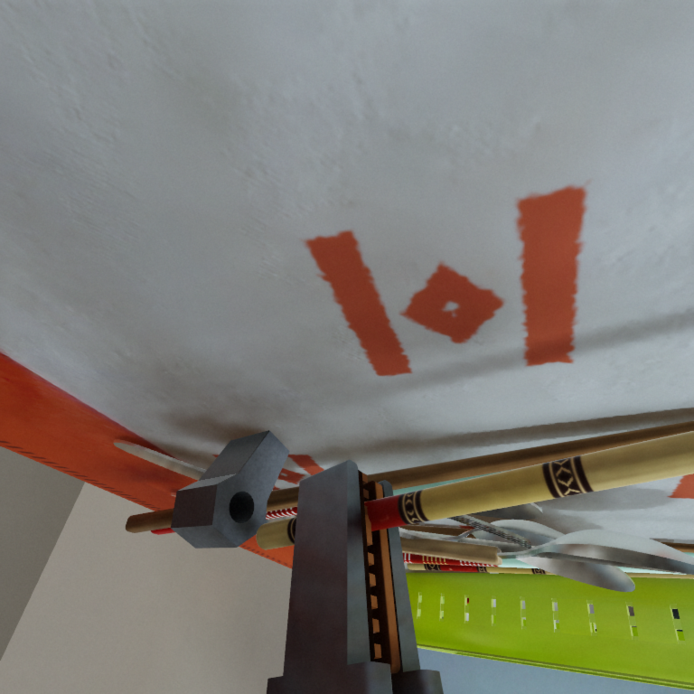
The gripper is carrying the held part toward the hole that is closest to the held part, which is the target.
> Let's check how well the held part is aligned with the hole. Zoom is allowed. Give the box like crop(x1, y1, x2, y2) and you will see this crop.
crop(180, 460, 320, 600)
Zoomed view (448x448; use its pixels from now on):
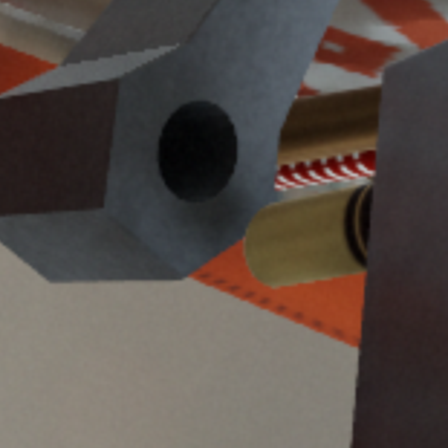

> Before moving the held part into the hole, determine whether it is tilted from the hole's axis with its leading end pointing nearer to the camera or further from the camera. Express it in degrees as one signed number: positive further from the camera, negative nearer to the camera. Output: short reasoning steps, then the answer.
If it were straight, the held part would be seen about 39° from end-on
It's seen about 42° from end-on
Its tail end leans 42 - 39 = 3° further from the camera, so its leading end points nearer to the camera
Answer: -3

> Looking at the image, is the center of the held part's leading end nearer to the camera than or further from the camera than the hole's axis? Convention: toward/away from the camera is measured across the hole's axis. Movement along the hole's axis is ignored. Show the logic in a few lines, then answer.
Leading end at (268, 246), hole at (198, 150)
Gap along the axis ≈ 4.5 mm
Pushed straight in, it lands at (235, 247)
Its miss has a component of 38.7 px further from the camera
Scale that way ≈ 9.42 px/mm
Offset = 38.7 / 9.42 = 4.1 mm
Answer: further

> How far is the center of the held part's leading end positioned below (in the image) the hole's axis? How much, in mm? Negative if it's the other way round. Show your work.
Leading end at (268, 246), hole at (198, 150)
Gap along the axis ≈ 4.5 mm
Pushed straight in, it lands at (235, 247)
Its miss has a component of 99.8 px toward the bottom of the picture
Scale that way ≈ 12.28 px/mm
Offset = 99.8 / 12.28 = 8.1 mm
Answer: +8.1

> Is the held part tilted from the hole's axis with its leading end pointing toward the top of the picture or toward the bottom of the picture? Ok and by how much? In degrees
6° down

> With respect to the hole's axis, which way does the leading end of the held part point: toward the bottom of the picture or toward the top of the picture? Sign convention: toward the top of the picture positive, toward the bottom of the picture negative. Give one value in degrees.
-6

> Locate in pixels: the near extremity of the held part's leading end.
(238, 249)

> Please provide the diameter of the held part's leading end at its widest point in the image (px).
84

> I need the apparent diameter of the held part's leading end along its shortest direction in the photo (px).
59

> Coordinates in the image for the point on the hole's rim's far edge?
(238, 149)

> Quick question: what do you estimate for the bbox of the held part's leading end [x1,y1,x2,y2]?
[238, 205, 297, 289]

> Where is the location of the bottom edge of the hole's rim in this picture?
(197, 203)

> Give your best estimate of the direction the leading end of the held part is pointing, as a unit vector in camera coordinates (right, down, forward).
[-0.78, 0.36, 0.52]
